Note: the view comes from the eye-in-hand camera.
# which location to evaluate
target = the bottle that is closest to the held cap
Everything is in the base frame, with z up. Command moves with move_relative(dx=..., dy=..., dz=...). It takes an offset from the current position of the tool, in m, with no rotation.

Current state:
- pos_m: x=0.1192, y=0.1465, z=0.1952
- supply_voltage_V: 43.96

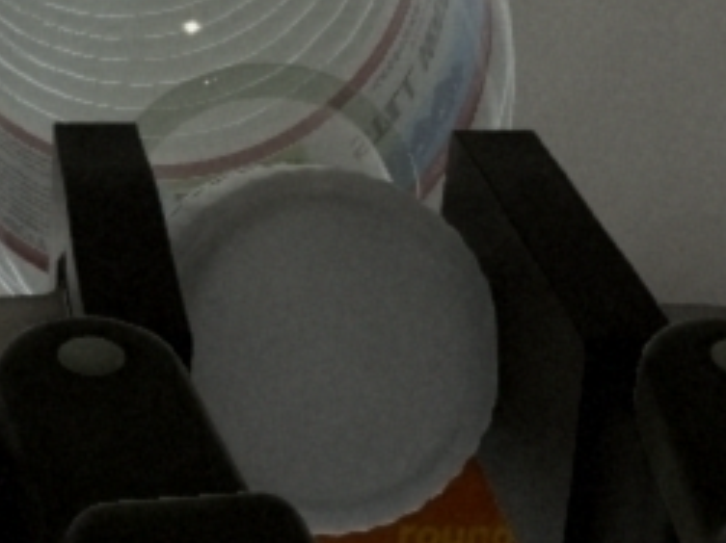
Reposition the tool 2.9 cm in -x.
move_relative(dx=-0.0290, dy=0.0000, dz=0.0000)
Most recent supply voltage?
43.96 V
